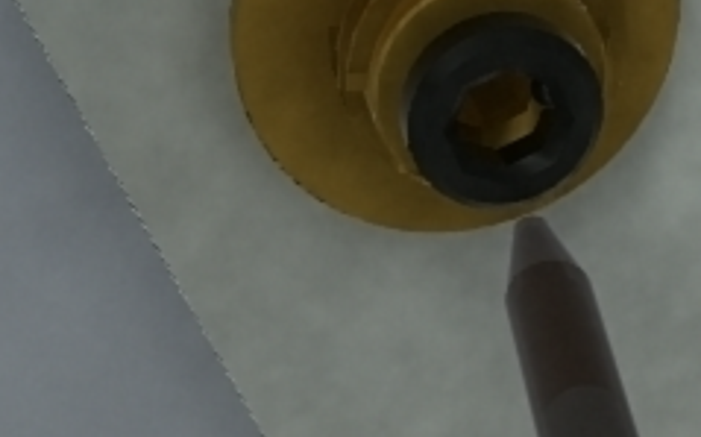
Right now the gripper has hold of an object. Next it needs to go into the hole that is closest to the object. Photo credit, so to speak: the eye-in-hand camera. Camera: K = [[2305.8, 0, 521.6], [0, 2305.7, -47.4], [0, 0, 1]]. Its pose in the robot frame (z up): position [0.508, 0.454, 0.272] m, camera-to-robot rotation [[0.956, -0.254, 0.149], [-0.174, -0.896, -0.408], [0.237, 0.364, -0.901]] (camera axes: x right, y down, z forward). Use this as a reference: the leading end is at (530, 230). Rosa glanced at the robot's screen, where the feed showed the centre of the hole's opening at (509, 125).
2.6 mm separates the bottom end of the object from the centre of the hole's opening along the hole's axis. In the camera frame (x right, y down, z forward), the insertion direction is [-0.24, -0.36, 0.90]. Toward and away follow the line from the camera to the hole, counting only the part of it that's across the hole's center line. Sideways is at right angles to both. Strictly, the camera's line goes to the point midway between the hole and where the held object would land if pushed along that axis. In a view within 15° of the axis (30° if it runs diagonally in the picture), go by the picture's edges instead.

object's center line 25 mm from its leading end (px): (576, 397)
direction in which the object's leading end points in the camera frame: [-0.14, -0.42, 0.90]
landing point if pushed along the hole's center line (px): (523, 217)
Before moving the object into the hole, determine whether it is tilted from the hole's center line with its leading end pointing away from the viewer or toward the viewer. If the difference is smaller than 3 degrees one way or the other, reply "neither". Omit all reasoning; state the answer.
neither
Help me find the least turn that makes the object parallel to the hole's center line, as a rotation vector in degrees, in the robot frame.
[-2, 6, 0]
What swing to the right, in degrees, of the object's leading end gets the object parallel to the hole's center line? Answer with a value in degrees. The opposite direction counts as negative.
-6
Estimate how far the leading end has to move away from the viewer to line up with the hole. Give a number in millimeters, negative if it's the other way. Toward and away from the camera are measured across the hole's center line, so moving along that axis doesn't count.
-9.1
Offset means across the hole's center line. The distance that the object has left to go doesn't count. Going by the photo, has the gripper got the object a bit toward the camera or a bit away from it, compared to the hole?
A bit away from the camera, 9.1 mm.
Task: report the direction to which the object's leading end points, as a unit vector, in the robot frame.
[0.10, 0.04, -0.99]
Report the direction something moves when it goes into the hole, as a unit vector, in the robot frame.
[0.00, 0.00, -1.00]
